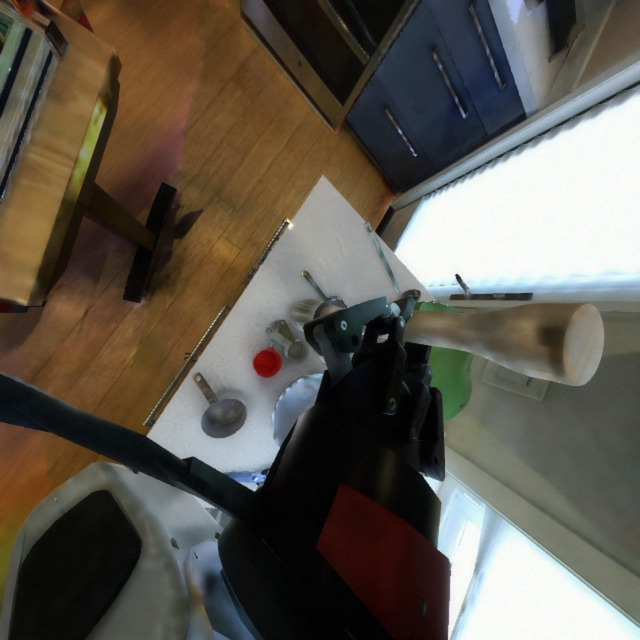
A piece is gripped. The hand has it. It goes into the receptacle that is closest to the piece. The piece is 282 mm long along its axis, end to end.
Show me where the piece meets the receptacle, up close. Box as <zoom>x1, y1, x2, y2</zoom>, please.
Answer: <zoom>270, 260, 370, 360</zoom>
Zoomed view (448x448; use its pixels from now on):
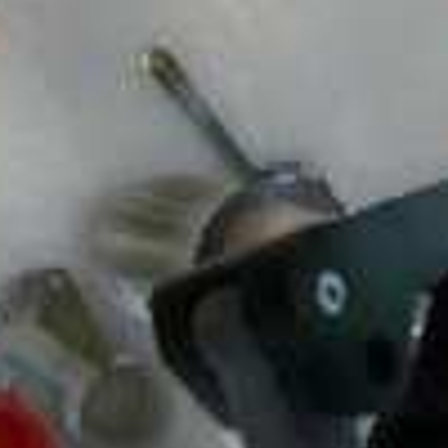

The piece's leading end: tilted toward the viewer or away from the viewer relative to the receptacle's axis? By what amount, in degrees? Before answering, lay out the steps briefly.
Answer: If it were straight, the piece would be seen about 29° from end-on
It's seen about 23° from end-on
Its tail end leans 29 - 23 = 6° toward the viewer, so its leading end points away from the viewer
So: 6° away

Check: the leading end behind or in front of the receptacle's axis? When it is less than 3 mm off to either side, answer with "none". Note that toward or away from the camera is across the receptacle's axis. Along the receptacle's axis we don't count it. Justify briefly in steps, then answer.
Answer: Leading end at [272, 254], receptacle at [281, 273]
Gap along the axis ≈ 4.2 mm
Pushed straight in, it lands at [267, 253]
Its miss has a component of 18.1 px toward the viewer
Scale that way ≈ 2.13 px/mm
Offset = 18.1 / 2.13 = 8.5 mm
So: In front

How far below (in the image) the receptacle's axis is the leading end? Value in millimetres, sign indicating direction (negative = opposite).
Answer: -6.6
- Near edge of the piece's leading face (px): [224, 245]
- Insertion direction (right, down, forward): [-0.42, -0.10, 0.90]
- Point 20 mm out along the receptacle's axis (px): [306, 278]
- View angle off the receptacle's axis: 30°
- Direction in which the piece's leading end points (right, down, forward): [-0.34, -0.06, 0.94]
